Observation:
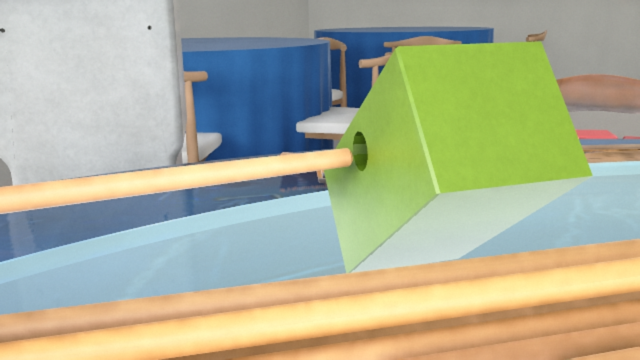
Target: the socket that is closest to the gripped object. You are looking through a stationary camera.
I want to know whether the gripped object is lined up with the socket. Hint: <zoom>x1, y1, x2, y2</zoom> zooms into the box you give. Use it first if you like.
<zoom>250, 100, 410, 260</zoom>
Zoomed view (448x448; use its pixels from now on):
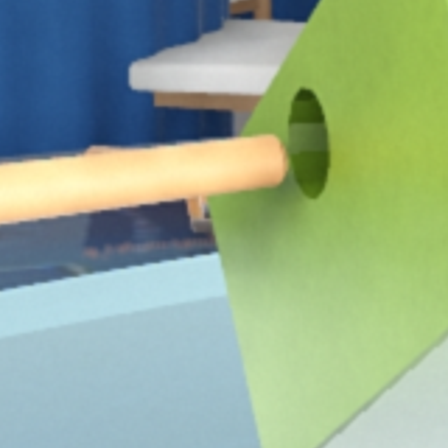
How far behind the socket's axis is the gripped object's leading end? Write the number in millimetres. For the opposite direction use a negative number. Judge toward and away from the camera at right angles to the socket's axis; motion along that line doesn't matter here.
3.0
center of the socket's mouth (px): (308, 143)
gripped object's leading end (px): (281, 159)
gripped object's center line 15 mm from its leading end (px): (138, 177)
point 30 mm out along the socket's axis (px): (12, 169)
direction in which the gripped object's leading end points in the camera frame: [0.95, -0.13, 0.29]
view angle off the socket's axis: 69°
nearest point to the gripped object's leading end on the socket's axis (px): (290, 145)
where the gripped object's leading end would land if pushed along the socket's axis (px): (299, 157)
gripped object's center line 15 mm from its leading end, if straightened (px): (138, 172)
